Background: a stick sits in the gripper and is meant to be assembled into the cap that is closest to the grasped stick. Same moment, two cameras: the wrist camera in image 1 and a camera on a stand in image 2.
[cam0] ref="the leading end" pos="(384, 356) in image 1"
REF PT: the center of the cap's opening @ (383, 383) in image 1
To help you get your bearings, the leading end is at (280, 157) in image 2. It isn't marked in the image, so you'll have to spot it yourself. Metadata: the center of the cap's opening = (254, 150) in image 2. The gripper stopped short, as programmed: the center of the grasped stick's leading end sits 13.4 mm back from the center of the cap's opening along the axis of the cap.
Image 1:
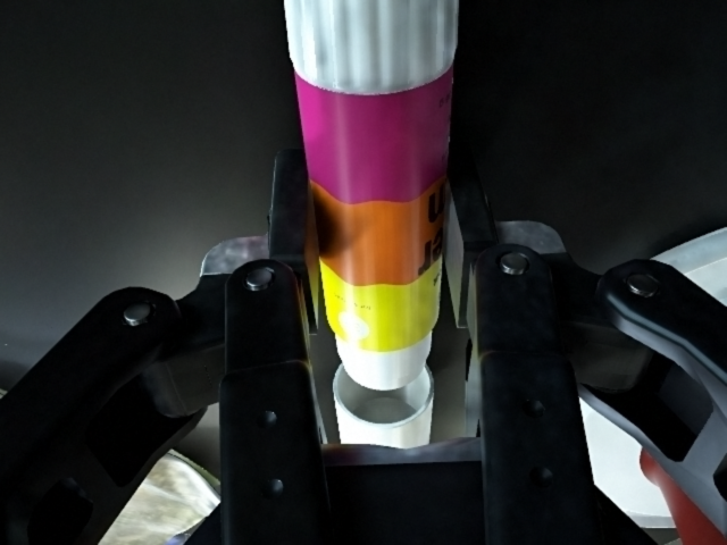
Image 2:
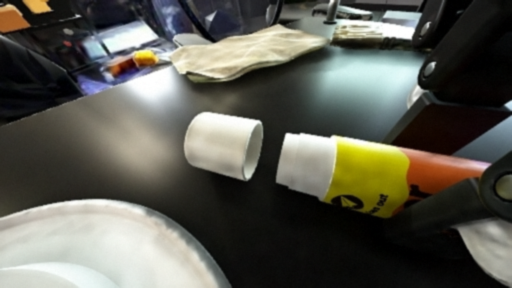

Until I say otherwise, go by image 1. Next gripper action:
It's lined up and straight, so push it straight in.
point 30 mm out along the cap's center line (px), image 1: (381, 317)
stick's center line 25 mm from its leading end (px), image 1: (382, 295)
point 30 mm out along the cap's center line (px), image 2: (316, 164)
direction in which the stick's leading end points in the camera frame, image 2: [-0.95, -0.20, 0.23]
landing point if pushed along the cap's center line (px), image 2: (253, 151)
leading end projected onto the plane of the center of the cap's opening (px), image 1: (385, 383)

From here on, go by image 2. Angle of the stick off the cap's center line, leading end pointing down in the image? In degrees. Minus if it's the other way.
0

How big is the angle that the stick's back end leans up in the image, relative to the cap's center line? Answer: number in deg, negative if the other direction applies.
0
